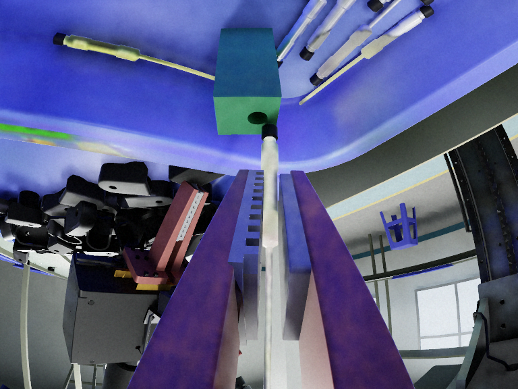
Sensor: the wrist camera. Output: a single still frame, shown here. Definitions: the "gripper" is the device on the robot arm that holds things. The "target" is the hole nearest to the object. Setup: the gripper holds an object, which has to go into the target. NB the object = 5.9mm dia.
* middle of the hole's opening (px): (257, 118)
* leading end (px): (269, 127)
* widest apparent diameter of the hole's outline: 20 px
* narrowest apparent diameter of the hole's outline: 13 px
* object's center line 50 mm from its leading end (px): (269, 271)
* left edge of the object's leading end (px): (261, 127)
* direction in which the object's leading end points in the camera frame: [0.02, -0.91, 0.40]
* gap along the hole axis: 1.2 mm
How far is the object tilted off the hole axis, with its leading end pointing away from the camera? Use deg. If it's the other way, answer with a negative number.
1
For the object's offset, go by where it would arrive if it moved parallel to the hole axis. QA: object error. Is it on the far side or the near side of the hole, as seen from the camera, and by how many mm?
Far side, 4.1 mm
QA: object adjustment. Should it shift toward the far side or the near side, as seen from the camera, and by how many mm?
Near side, 4.1 mm
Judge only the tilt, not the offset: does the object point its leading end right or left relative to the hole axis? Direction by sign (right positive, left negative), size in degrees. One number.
3
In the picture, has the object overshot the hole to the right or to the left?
It has overshot to the right.
